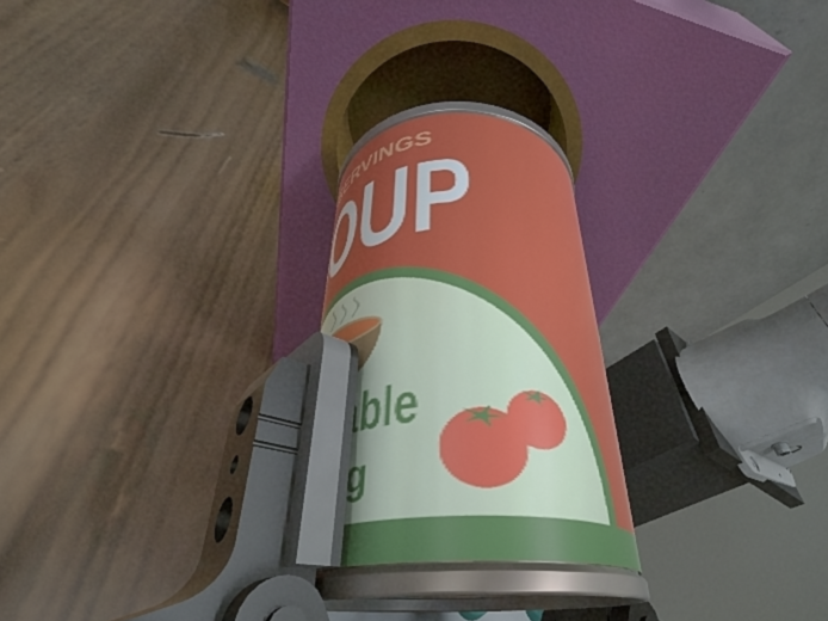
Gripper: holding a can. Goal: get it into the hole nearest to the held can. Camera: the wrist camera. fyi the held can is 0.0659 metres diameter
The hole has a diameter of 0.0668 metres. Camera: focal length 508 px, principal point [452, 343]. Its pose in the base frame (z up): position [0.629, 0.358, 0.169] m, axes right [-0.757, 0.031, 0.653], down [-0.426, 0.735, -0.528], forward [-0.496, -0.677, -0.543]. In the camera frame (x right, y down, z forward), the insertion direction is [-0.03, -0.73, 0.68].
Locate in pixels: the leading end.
[455, 205]

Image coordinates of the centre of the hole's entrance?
[452, 167]

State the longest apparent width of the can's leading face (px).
236 px

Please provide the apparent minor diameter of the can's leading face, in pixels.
175 px

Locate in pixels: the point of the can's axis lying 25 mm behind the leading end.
[457, 276]

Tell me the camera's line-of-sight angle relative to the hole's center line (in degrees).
28 deg

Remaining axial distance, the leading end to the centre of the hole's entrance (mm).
12.7 mm

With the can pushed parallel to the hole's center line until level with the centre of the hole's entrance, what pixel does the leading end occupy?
[453, 182]

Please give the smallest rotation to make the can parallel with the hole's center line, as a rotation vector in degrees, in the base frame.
[11, 0, -8]

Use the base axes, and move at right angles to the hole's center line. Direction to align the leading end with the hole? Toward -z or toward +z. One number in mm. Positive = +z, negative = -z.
3.4

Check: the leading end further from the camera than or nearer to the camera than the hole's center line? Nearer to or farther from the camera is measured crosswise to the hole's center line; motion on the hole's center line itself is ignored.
Further

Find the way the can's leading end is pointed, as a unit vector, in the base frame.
[0.14, -0.97, 0.18]

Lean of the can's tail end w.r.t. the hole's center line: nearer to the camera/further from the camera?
Further

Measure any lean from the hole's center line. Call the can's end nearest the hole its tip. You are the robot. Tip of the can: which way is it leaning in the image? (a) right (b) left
a

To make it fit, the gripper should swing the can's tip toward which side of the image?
Left
